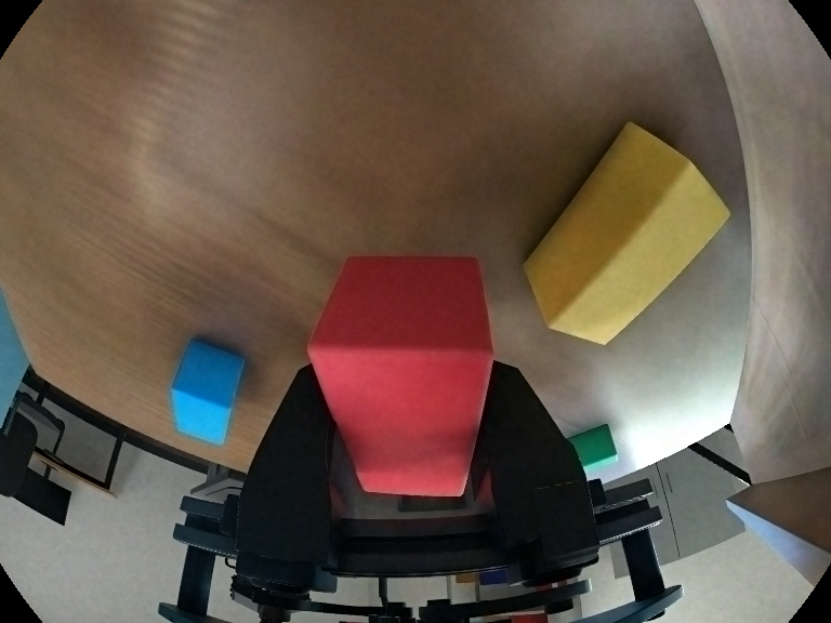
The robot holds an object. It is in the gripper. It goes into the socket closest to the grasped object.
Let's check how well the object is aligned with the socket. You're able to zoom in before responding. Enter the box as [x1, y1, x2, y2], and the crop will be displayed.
[230, 250, 580, 600]
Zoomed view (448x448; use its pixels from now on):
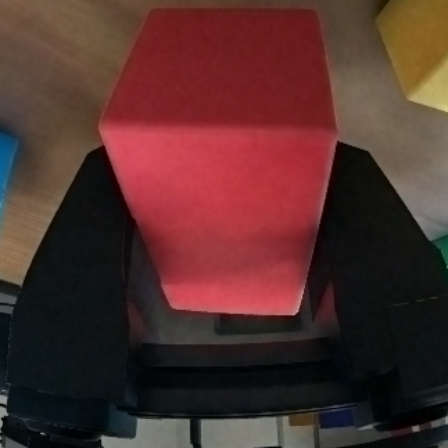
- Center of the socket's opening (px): (263, 285)
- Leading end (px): (237, 260)
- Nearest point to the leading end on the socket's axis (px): (267, 257)
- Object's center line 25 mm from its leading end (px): (233, 204)
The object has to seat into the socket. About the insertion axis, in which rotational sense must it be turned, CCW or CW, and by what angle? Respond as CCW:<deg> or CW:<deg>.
CCW:6
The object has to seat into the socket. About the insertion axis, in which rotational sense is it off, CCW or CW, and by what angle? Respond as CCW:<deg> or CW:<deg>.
CW:6
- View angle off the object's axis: 27°
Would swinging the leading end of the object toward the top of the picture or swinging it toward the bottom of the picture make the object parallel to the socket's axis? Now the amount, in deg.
8° up
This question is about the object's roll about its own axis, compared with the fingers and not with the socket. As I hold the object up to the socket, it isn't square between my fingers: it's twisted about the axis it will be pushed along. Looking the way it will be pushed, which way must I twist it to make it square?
Counterclockwise
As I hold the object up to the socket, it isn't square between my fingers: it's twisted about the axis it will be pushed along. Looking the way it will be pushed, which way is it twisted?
Clockwise
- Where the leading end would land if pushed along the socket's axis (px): (239, 288)
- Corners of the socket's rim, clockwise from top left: (212, 242), (307, 237), (318, 329), (214, 335)
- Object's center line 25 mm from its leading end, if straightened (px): (235, 220)
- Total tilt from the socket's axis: 8°
